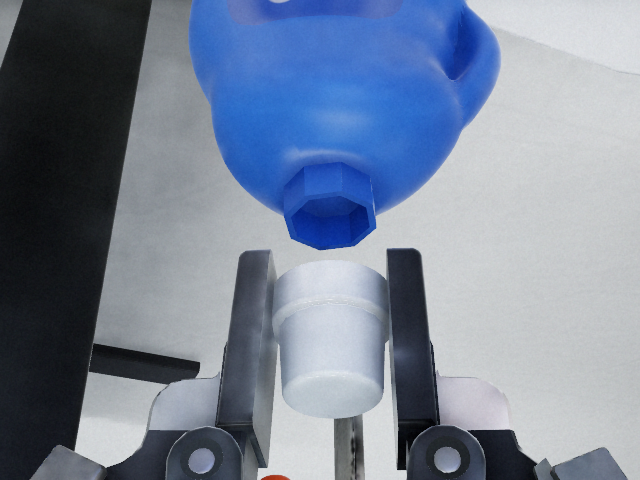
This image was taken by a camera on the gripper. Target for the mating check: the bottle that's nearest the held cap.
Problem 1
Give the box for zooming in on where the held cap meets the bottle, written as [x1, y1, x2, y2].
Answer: [160, 90, 500, 430]
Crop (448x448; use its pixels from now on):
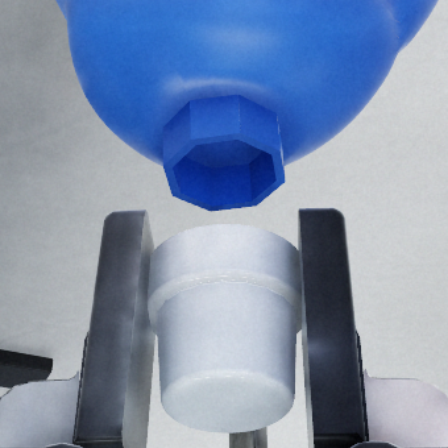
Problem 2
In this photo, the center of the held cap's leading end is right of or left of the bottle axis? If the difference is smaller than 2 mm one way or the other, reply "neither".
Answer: neither
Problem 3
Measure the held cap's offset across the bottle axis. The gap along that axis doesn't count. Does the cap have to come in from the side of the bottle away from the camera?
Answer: Yes
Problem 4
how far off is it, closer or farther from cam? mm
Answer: farther, 8 mm
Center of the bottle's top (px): (224,174)
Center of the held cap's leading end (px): (225,269)
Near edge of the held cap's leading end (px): (223,221)
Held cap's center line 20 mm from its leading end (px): (228,383)
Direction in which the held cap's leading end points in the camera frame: [-0.01, -0.79, 0.62]
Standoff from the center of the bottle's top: 12 mm
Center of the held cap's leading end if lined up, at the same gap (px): (227,238)
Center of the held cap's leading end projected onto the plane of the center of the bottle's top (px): (223,207)
